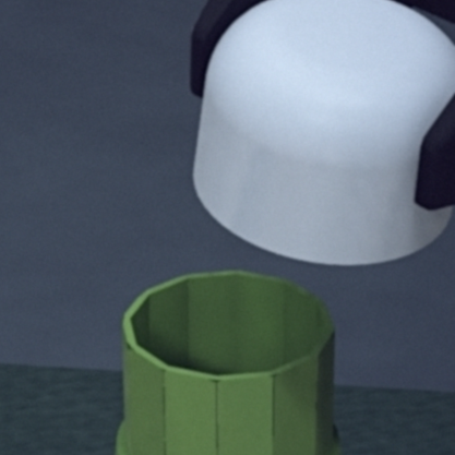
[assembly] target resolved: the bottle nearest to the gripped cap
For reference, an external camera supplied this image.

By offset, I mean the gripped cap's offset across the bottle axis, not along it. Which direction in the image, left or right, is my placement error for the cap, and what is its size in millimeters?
Right, 16.0 mm
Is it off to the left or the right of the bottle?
right
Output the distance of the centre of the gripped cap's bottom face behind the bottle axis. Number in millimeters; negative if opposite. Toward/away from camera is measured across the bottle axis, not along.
-7.0
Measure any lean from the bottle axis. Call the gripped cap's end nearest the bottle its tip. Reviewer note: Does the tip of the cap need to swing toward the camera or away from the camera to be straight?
The tip needs to swing 6° toward the camera.
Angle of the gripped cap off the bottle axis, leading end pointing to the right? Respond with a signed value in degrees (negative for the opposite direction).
-7
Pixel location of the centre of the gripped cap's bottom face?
(322, 187)
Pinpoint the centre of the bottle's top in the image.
(227, 323)
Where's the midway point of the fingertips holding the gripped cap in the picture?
(306, 121)
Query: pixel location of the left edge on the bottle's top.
(121, 322)
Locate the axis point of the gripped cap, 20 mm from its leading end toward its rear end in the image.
(338, 86)
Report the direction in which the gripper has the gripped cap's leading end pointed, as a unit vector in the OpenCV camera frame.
[-0.06, 0.81, 0.59]
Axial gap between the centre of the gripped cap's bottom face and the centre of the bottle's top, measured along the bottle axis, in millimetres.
30.9 mm
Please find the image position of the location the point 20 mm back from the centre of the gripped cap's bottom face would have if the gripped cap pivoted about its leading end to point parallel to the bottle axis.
(324, 79)
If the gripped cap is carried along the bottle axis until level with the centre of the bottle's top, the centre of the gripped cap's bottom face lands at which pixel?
(319, 345)
